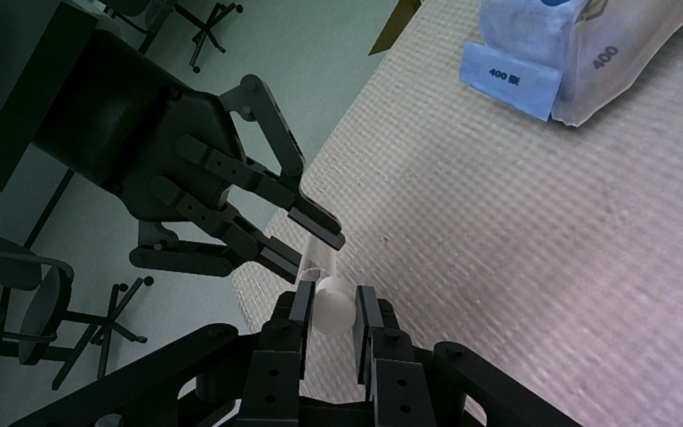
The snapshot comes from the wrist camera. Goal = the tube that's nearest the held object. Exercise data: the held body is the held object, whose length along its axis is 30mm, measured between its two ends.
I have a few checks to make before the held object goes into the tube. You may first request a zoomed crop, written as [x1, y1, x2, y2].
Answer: [280, 230, 410, 360]
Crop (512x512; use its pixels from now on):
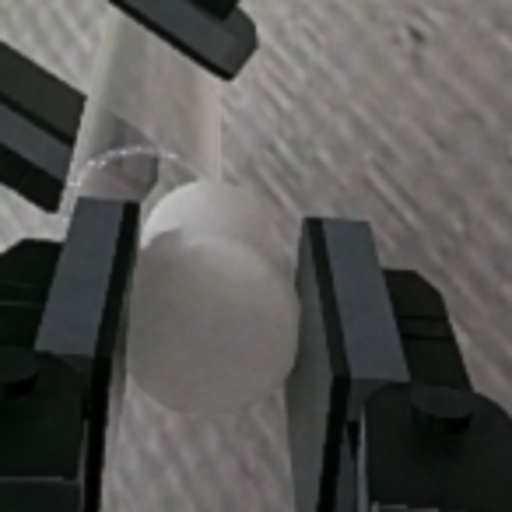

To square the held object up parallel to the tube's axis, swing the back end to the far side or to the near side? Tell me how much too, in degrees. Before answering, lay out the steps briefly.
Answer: If it were straight, the held object would be seen about 22° from end-on
It's seen about 17° from end-on
Its back end leans 22 - 17 = 5° to the near side, so its leading end points to the far side
Answer: far side, 5 degrees

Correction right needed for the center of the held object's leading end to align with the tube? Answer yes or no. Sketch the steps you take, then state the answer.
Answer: Leading end at (209, 243), tube at (140, 226)
Gap along the axis ≈ 1.2 mm
Pushed straight in, it lands at (209, 240)
Its miss has a component of 69.3 px right
Scale that way ≈ 8.25 px/mm
Offset = 69.3 / 8.25 = 8.4 mm
Answer: no

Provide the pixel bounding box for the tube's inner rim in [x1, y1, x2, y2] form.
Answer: [68, 157, 212, 293]

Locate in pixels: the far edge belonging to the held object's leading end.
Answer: (205, 309)

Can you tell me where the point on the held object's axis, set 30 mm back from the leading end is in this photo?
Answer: (209, 330)

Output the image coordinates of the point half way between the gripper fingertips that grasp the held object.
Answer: (214, 323)

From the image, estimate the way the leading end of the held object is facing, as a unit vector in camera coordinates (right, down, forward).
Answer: [-0.02, -0.10, 0.99]
